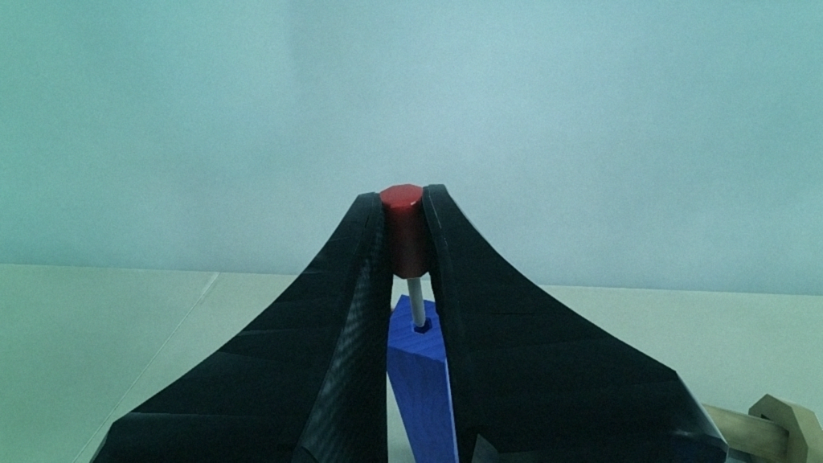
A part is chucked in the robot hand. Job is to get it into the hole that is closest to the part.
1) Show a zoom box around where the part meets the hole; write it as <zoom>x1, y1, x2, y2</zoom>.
<zoom>370, 240, 510, 380</zoom>
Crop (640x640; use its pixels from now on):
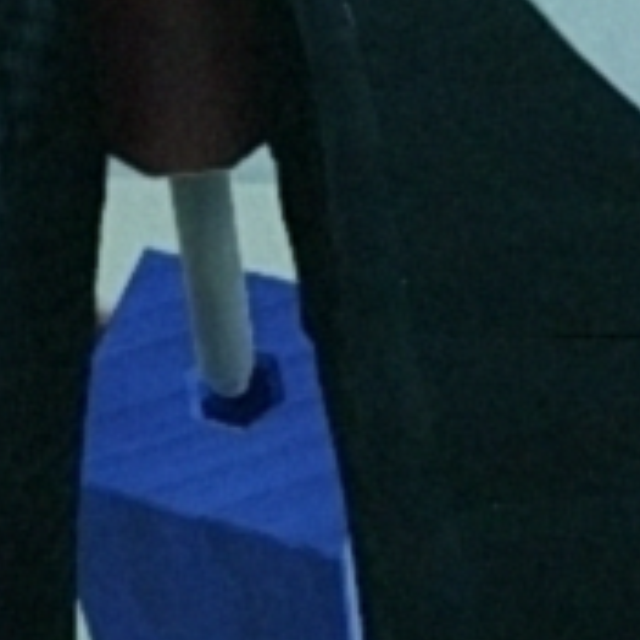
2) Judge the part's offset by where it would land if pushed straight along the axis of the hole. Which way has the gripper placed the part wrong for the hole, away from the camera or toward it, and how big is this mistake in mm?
Toward the camera, 3.4 mm.
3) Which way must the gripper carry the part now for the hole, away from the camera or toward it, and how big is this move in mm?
Away from the camera, 3.4 mm.
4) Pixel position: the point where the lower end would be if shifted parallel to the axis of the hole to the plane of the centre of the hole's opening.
(236, 426)
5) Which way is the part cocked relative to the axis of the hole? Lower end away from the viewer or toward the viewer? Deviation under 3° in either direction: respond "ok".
toward
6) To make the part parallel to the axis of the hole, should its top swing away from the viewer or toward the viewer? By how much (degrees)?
9° toward
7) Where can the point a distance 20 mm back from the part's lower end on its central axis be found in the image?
(198, 170)
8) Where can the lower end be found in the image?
(230, 388)
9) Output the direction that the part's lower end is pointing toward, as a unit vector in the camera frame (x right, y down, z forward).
[0.12, 0.86, 0.50]
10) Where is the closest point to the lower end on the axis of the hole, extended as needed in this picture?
(229, 348)
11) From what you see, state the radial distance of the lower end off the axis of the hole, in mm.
3.5
